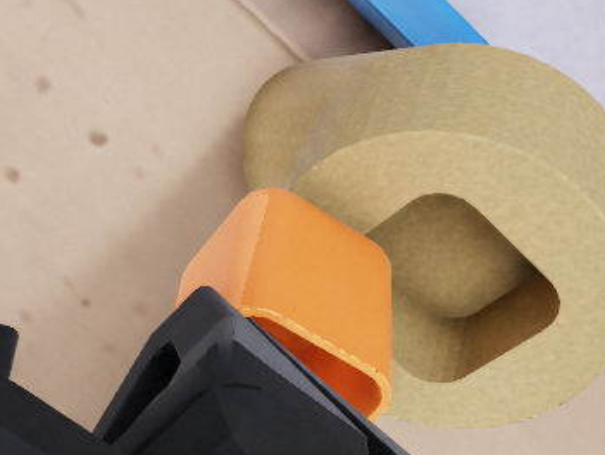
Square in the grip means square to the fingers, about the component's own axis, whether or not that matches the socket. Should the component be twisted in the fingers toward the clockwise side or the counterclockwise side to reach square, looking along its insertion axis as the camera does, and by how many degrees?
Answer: the clockwise side, 8 degrees
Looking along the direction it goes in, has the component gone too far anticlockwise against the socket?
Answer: Yes
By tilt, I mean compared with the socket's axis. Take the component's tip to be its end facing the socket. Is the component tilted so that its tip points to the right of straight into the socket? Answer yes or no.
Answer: no
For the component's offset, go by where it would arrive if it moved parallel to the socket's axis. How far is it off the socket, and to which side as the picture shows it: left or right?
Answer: 28 mm to the left
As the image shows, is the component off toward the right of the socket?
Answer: No
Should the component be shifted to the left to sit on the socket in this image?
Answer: No
